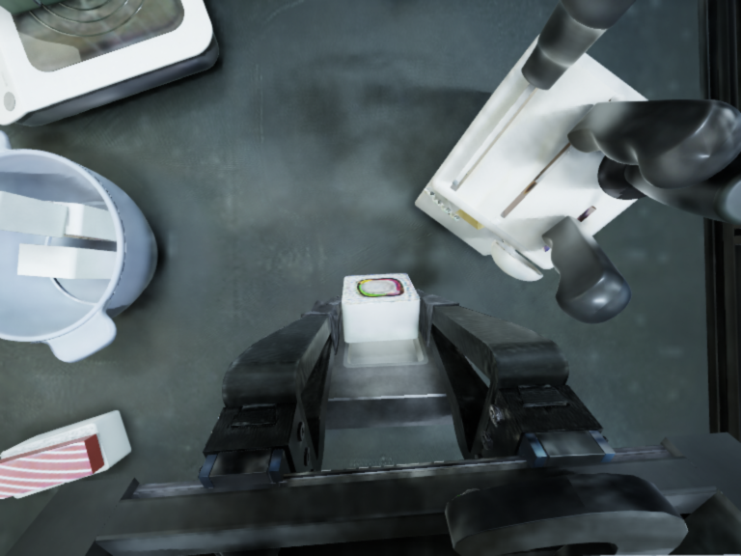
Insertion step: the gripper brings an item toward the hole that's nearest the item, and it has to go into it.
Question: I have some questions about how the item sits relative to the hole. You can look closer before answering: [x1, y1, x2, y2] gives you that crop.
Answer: [320, 250, 460, 390]
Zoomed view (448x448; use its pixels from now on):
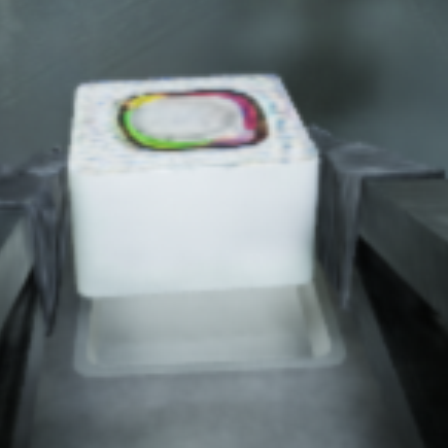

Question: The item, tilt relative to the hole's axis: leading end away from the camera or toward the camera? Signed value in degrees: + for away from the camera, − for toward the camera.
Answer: -1

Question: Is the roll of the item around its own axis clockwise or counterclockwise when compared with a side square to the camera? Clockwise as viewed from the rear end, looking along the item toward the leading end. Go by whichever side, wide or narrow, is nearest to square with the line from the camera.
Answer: Counterclockwise

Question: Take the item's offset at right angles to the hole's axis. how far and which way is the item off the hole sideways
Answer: 3 mm left

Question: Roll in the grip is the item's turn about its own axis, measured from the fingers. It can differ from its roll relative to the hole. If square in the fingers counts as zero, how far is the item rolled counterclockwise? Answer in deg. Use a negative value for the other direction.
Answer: 1
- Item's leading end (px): (187, 230)
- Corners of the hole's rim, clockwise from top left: (96, 228), (295, 220), (336, 357), (86, 367)
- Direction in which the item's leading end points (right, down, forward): [0.02, 0.92, 0.39]
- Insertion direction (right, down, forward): [0.03, 0.91, 0.41]
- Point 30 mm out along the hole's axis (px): (201, 136)
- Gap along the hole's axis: 11 mm
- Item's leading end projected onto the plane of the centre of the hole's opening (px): (188, 280)
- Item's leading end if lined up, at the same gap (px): (202, 235)
